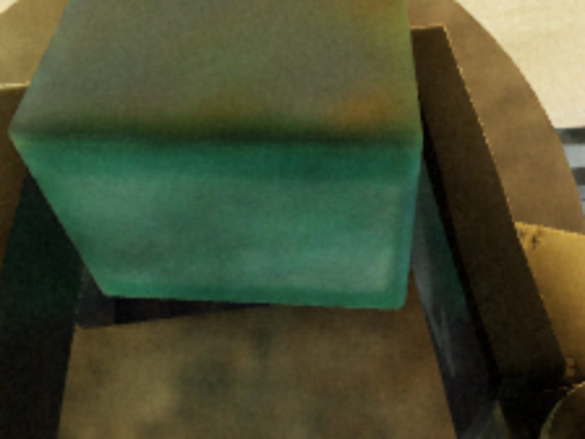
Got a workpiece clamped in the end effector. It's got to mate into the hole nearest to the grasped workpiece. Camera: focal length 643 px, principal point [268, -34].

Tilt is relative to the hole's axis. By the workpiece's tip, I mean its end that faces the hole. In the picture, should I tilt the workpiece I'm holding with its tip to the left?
Yes

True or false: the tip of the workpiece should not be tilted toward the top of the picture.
False

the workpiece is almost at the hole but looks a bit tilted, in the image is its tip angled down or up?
its tip is angled down.

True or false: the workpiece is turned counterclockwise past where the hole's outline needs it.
False

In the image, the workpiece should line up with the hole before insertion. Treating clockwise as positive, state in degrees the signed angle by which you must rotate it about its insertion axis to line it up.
-10°

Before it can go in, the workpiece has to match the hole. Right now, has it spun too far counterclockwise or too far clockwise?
clockwise

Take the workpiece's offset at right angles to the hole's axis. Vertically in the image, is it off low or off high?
Low

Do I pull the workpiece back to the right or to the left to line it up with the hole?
left

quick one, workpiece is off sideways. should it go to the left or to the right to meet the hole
to the left

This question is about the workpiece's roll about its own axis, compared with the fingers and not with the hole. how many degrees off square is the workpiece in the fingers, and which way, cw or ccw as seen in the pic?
9° cw
